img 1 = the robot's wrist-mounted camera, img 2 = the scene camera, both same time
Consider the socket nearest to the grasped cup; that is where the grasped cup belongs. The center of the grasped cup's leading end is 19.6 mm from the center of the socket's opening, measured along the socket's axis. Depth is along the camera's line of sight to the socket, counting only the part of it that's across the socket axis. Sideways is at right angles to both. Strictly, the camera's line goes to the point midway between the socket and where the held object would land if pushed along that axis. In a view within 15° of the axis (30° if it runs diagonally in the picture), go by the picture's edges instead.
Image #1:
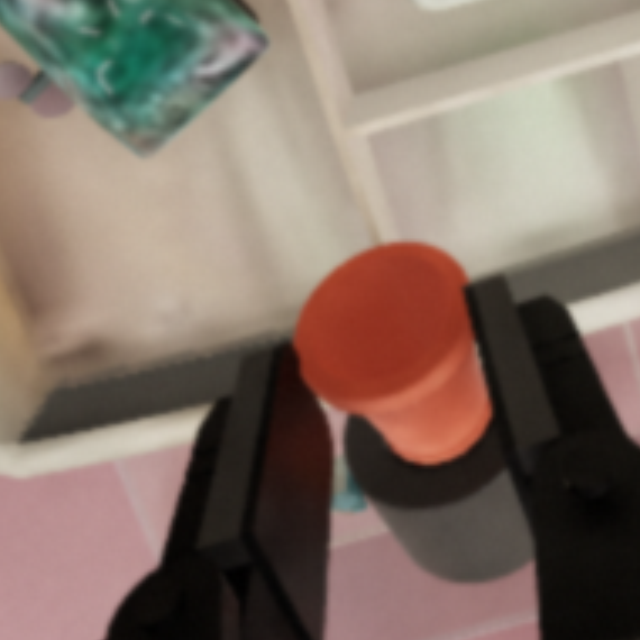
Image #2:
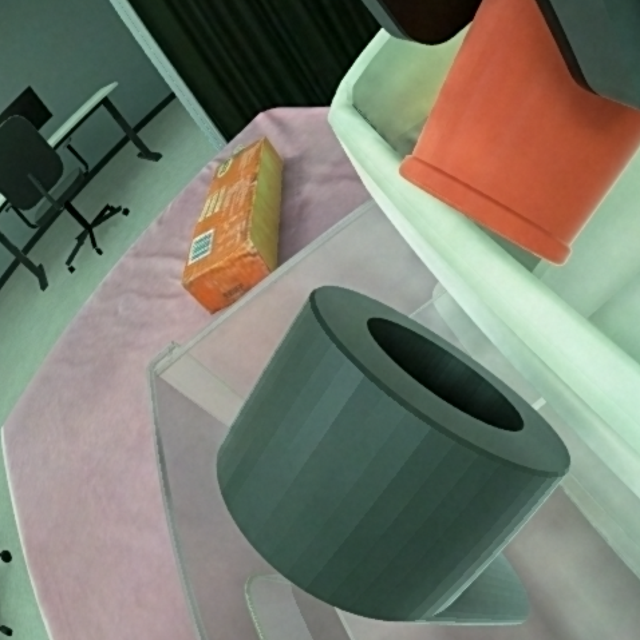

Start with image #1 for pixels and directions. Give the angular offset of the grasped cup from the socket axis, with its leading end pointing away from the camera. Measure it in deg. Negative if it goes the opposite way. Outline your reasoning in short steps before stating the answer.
Leading end at [437, 407]
20 mm back along its center line: [400, 347]
If it were straight, that would be at [397, 336]
The difference has a component of 10.0 px nearer to the camera
At about 4.19 px/mm, that's 10.0 / 4.19 = 2.4 mm
Its back end leans asin(2.4 / 20) = 7° that way, so its leading end points further from the camera
Answer: +7
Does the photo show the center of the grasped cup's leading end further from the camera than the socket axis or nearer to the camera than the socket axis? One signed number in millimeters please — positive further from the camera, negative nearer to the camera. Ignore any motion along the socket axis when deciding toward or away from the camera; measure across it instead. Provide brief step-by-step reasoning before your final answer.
Image #1: leading end at [437, 407], socket at [438, 408]
Image #2: leading end at [479, 220], socket at [447, 372]
Let g be the gap along the axis, d the offset away from image #1's camera, and s the offset to the right in image #1
s ≈ -0.1 mm
In image #1 it looks 0.2 mm out along the axis: 0.66 g + 0.75 d = 0.2
In image #2 it looks 15.6 mm out along the axis: 0.98 g + 0.2 d - 0.09 s = 15.6
Solving: g = 19.3 mm, d = -16.7 mm
Answer: -16.7
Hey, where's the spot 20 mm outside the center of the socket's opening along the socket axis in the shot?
[404, 348]
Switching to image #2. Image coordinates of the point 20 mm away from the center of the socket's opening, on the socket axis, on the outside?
[526, 257]
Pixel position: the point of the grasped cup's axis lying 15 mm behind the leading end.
[545, 105]
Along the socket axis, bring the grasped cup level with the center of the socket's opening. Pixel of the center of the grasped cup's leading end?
[382, 362]
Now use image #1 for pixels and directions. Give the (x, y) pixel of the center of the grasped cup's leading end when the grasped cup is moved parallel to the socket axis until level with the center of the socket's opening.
[472, 468]
